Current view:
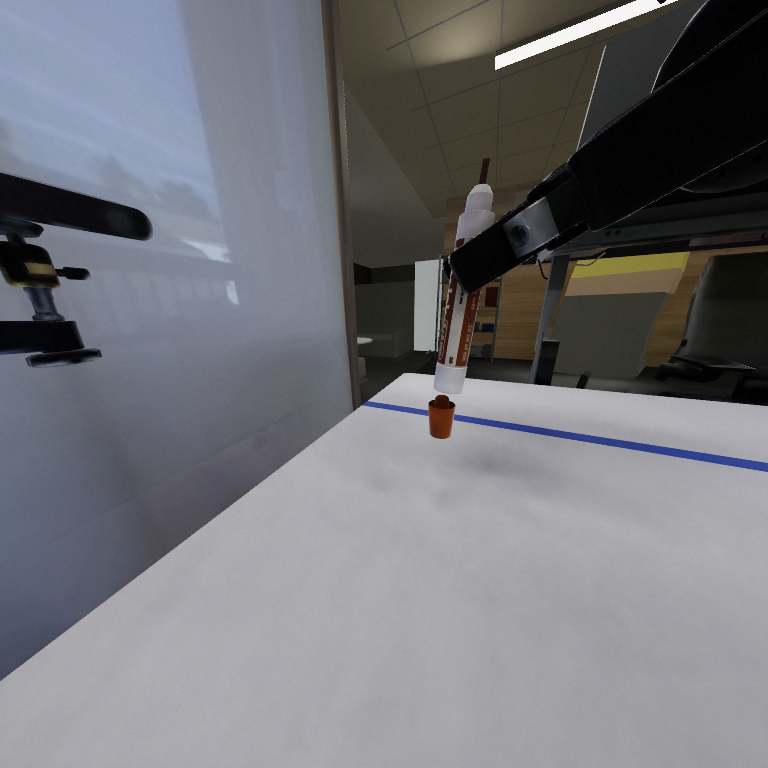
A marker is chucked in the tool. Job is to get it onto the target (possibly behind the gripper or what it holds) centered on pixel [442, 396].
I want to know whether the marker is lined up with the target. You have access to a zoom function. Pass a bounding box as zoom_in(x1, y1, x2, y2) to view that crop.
zoom_in(410, 340, 510, 440)
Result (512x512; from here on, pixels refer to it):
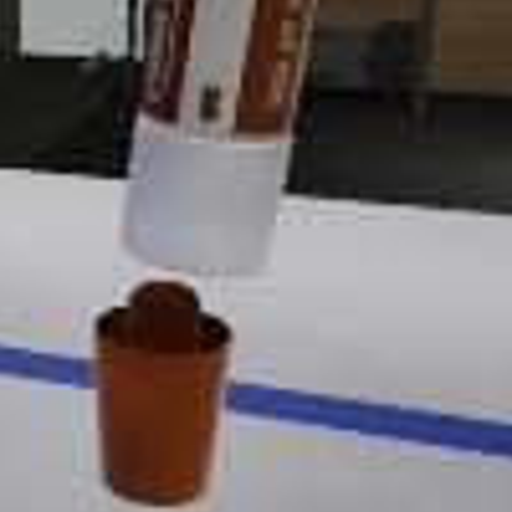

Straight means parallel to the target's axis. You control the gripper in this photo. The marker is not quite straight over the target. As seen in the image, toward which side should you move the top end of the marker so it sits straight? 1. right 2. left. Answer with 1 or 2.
2

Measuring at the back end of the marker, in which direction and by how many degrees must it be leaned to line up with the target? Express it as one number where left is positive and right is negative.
+5°

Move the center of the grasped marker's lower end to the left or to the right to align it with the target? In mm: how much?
Left, 3.1 mm

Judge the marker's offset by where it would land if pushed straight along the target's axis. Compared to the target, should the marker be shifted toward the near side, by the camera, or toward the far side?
Toward the far side, 7.3 mm.
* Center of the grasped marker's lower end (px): [192, 252]
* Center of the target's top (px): [165, 288]
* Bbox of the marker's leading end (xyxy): [118, 227, 268, 279]
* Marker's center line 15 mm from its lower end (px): [212, 134]
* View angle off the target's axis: 69 degrees
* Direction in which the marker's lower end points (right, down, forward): [-0.07, 0.94, 0.32]
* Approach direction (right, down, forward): [0.02, 0.95, 0.31]
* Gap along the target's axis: 7.8 mm
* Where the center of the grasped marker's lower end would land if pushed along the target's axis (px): [188, 311]
